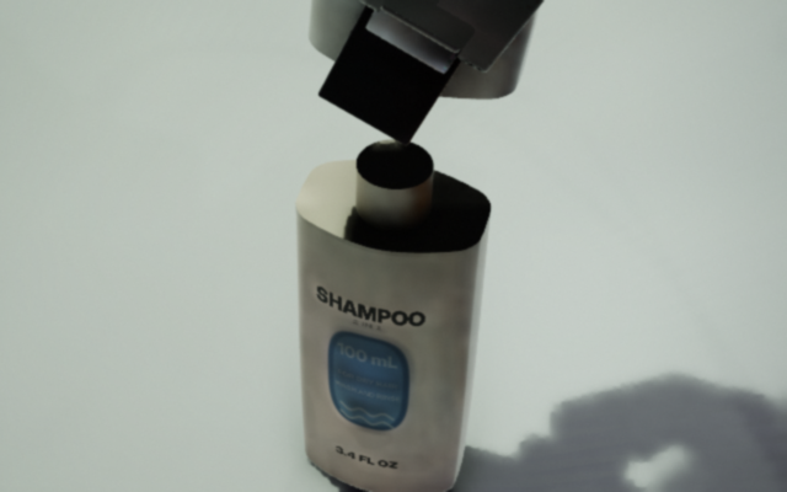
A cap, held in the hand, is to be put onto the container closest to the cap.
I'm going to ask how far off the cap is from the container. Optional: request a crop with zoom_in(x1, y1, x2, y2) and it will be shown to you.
zoom_in(310, 0, 610, 300)
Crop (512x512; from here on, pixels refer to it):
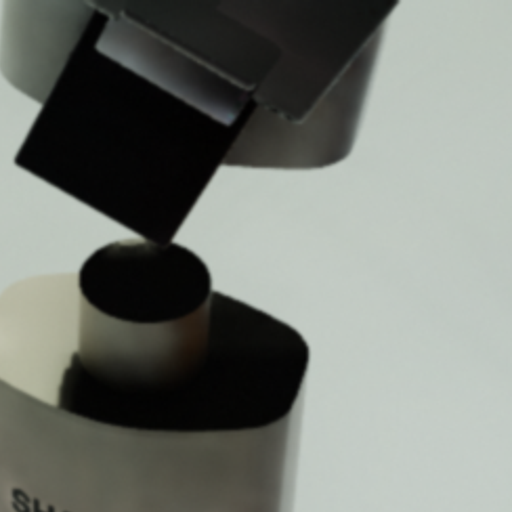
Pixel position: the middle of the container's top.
x=145, y=279
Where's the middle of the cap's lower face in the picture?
x=184, y=77
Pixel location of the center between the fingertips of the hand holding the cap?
x=142, y=108
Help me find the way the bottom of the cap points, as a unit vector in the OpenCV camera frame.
[-0.12, 0.69, 0.71]
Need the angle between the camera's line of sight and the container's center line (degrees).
50°
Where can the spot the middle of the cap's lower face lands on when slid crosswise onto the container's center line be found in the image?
x=152, y=61
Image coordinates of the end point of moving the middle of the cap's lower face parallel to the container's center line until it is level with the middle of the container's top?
x=174, y=295
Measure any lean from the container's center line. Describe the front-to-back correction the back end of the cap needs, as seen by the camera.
Leaning away from the camera
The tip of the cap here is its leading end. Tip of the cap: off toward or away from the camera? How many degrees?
Away, 2°
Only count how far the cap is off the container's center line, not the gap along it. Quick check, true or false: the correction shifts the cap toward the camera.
False
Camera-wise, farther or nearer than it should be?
Nearer
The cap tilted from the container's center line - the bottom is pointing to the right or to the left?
left
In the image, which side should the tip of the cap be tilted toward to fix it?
Right
